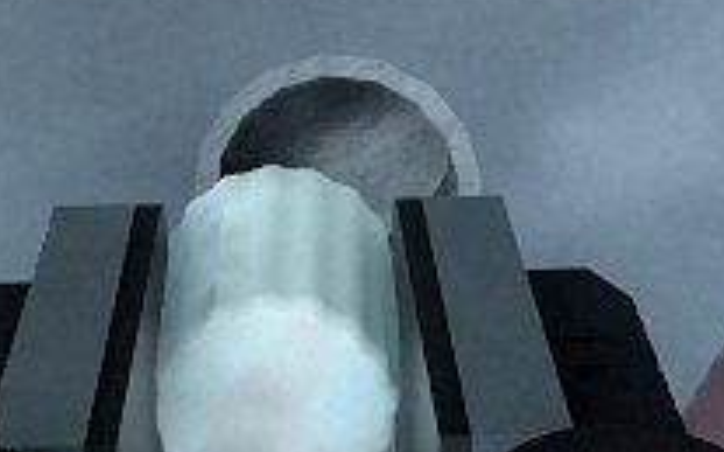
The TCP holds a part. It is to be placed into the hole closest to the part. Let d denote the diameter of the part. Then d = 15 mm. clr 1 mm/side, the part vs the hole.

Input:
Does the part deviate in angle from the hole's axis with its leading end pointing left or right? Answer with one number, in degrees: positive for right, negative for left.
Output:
-1
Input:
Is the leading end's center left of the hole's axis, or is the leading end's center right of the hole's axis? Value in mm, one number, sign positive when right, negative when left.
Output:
-3.7
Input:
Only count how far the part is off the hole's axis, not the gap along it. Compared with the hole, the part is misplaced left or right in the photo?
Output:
Left
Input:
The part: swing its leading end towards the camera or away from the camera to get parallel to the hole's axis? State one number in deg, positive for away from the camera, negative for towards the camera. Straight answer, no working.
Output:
4
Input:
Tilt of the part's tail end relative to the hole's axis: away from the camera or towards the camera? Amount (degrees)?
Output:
Away, 4°
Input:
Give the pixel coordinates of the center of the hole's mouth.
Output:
[337, 191]
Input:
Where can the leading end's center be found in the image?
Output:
[280, 266]
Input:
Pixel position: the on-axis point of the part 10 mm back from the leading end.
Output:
[277, 340]
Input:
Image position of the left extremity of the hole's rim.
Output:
[215, 186]
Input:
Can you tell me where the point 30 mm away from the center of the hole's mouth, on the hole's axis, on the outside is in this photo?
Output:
[334, 376]
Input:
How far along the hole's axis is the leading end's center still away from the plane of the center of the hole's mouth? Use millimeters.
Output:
14.3 mm
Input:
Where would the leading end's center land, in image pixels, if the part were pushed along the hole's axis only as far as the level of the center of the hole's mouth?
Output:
[285, 187]
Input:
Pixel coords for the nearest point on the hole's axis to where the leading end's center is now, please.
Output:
[336, 271]
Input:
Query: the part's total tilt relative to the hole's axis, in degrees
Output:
4°
